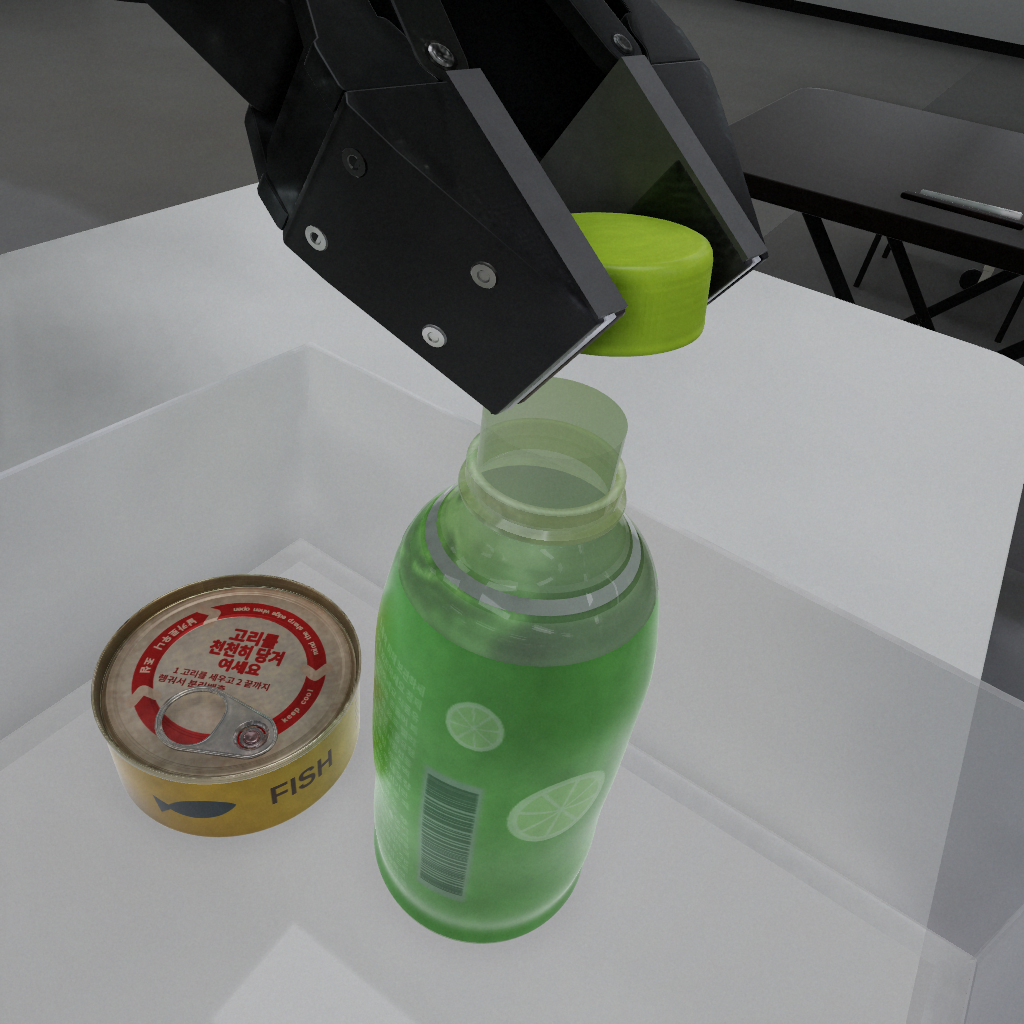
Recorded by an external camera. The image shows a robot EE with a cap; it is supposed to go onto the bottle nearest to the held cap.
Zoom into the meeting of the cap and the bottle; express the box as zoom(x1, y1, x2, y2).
zoom(420, 250, 800, 630)
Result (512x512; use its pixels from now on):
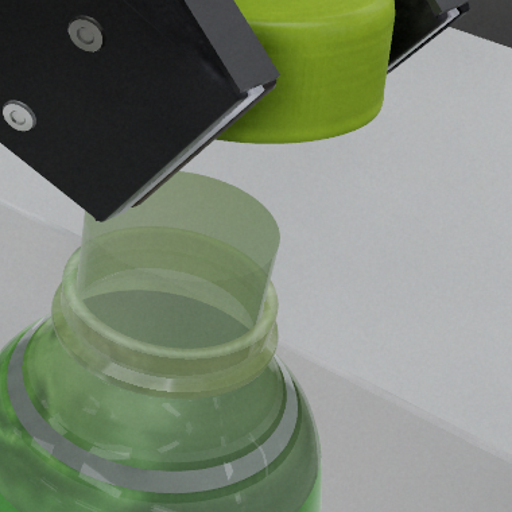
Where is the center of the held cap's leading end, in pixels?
[249, 90]
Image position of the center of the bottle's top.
[182, 222]
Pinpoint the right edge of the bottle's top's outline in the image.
[280, 240]
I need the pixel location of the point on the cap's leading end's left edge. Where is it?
[119, 80]
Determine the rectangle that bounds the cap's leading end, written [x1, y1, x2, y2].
[118, 46, 382, 144]
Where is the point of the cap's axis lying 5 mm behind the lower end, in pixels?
[253, 47]
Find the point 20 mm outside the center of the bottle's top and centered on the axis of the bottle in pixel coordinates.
[208, 80]
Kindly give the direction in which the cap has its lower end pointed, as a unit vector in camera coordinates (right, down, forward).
[-0.02, 0.82, 0.57]
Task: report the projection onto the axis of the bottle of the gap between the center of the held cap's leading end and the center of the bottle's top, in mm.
21.3 mm
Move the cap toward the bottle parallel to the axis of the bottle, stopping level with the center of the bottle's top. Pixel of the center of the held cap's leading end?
[217, 243]
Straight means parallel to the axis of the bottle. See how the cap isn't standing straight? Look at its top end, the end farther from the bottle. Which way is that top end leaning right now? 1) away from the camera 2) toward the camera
1
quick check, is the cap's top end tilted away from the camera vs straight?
yes
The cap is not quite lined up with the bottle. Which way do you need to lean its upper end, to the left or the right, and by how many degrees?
To the right, 6.2°
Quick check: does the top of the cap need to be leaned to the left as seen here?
No.
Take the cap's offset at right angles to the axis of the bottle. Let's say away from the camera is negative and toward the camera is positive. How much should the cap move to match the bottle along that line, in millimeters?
-3.5 mm
